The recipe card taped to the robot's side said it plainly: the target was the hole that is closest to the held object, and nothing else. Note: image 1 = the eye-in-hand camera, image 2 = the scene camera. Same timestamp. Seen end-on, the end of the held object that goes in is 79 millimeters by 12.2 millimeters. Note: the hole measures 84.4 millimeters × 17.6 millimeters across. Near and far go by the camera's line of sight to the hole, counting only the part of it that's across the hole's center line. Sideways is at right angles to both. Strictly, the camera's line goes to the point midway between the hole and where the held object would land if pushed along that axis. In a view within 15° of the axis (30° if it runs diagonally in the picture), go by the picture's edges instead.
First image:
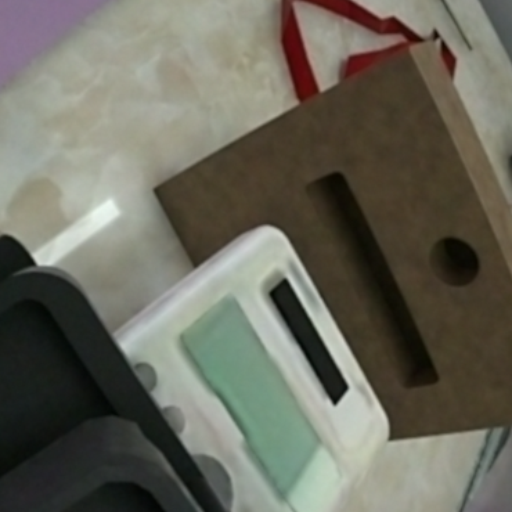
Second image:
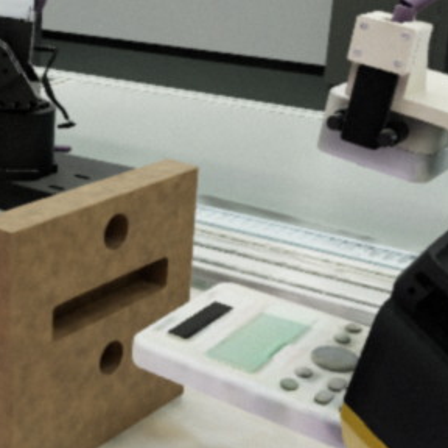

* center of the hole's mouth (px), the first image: (374, 285)
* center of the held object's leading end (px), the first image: (326, 332)
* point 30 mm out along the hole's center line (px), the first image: (334, 325)
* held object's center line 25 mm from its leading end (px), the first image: (285, 379)
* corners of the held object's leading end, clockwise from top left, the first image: (255, 236), (282, 225), (393, 423), (364, 427)
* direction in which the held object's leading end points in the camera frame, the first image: [0.52, -0.52, 0.68]
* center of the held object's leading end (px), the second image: (177, 318)
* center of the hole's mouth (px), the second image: (113, 296)
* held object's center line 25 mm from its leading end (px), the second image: (226, 336)
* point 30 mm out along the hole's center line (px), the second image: (165, 316)
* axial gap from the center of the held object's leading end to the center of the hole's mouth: 37.2 mm
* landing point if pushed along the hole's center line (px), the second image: (113, 292)
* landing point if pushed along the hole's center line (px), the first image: (378, 282)
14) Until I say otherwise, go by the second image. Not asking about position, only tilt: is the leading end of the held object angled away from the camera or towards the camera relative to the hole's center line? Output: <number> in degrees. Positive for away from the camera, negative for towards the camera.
-3
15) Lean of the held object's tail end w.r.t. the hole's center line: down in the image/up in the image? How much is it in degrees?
1 degree up
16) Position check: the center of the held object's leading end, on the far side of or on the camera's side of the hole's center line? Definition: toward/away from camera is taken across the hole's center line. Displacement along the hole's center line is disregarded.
camera's side
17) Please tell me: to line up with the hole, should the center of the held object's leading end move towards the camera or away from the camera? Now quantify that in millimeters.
1.6 mm away
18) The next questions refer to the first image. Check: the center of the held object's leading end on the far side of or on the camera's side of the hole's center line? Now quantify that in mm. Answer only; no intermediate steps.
2.2 mm to the camera's side
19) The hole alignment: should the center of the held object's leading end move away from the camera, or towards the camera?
away
